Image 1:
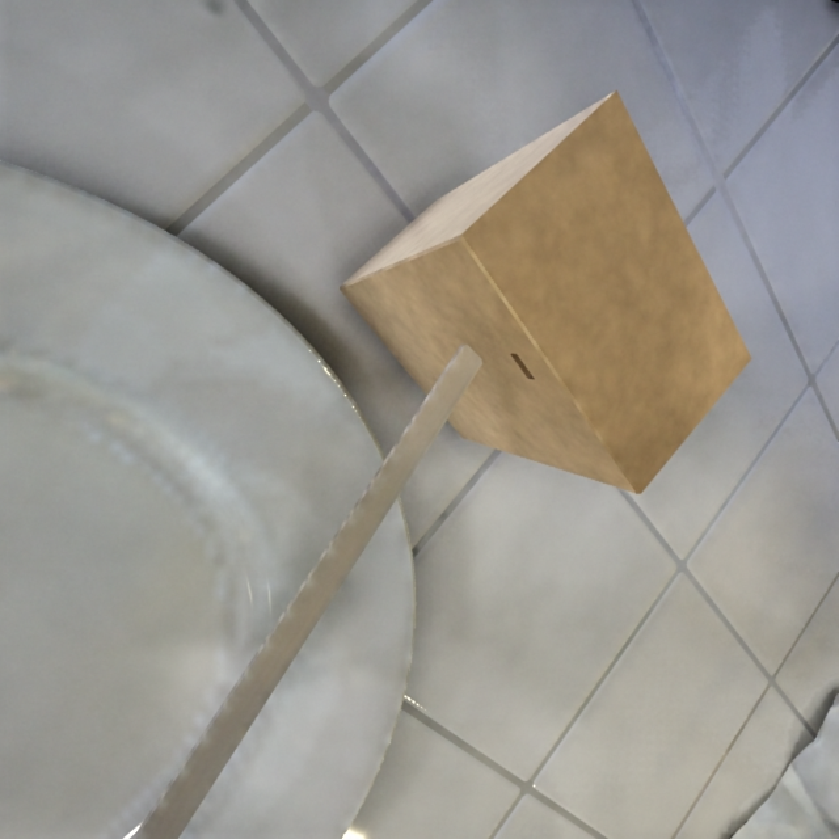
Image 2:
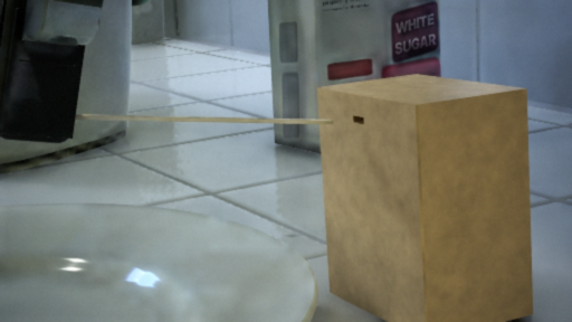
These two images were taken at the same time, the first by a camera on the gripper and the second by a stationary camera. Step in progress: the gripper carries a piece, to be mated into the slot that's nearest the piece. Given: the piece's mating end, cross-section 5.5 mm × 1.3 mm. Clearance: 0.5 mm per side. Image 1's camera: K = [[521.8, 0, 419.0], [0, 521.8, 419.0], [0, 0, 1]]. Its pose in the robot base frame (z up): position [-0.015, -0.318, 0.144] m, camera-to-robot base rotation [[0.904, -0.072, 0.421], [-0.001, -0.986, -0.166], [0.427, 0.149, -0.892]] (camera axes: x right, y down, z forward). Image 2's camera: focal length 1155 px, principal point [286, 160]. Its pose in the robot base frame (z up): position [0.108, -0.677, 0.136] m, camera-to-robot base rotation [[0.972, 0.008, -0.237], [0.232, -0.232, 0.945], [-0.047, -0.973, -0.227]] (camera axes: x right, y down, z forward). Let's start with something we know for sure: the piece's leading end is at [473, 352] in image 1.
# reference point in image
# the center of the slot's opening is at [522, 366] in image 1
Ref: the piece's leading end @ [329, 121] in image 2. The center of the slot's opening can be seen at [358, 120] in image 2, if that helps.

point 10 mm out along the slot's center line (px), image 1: [487, 403]
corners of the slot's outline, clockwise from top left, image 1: [509, 353], [516, 353], [535, 379], [528, 379]
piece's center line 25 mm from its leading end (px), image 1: [397, 466]
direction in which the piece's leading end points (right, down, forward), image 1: [0.53, -0.79, 0.31]
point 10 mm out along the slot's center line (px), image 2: [330, 124]
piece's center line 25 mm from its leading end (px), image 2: [264, 120]
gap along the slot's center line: 5.9 mm
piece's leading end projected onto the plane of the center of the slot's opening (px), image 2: [345, 119]
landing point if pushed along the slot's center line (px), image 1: [494, 331]
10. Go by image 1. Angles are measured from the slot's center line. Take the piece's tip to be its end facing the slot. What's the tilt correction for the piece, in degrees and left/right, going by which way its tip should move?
10° right
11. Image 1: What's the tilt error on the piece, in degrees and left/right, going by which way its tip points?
10° left
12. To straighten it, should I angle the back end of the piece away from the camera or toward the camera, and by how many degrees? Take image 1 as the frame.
Away from the camera, 6 degrees
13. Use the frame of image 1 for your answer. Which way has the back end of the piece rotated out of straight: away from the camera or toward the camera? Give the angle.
Toward the camera, 6°
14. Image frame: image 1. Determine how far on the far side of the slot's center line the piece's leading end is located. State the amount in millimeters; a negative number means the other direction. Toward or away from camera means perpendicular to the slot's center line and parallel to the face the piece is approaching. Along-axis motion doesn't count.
-2.7
